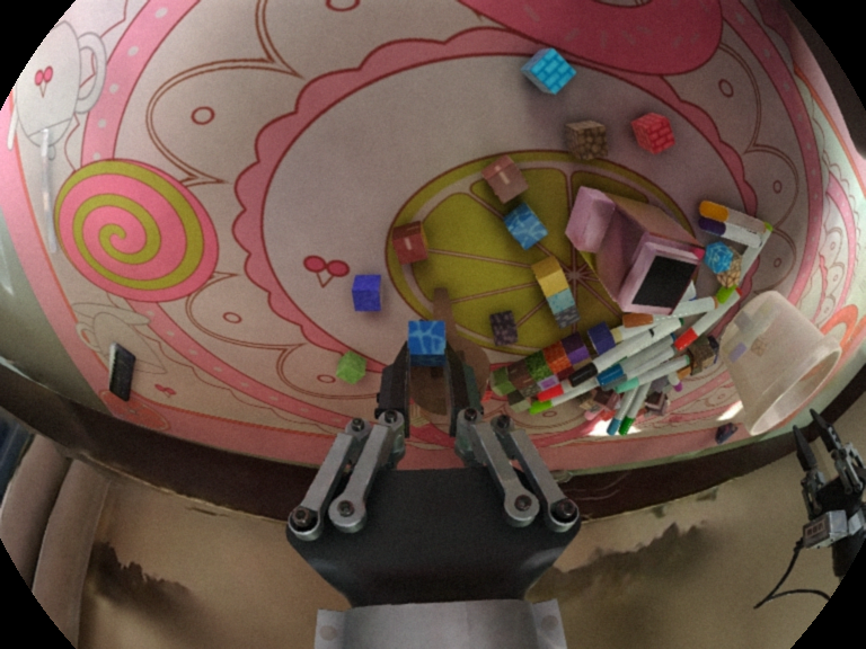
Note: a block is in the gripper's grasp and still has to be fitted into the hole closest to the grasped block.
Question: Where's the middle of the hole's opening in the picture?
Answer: (448, 363)

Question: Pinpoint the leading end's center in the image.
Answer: (426, 350)

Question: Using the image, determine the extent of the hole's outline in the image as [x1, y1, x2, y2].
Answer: [429, 350, 467, 378]

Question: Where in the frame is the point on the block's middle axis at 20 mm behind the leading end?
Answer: (426, 336)

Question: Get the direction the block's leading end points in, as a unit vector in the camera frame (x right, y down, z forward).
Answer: [-0.04, 0.43, 0.90]

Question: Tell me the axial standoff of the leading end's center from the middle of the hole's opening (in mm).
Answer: 10 mm

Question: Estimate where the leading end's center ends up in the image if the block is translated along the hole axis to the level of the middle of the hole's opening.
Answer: (425, 361)

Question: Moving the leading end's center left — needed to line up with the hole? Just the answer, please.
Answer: no

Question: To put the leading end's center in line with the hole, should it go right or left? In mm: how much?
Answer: right, 13 mm

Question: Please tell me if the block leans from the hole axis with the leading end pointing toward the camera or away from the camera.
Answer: away

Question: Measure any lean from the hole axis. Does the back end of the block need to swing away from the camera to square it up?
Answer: Yes

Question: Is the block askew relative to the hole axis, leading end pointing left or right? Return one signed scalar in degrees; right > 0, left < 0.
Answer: -2

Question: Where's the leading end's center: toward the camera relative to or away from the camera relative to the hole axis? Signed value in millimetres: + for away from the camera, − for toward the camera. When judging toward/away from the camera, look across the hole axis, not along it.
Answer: 1

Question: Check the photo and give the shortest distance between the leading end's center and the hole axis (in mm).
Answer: 13 mm
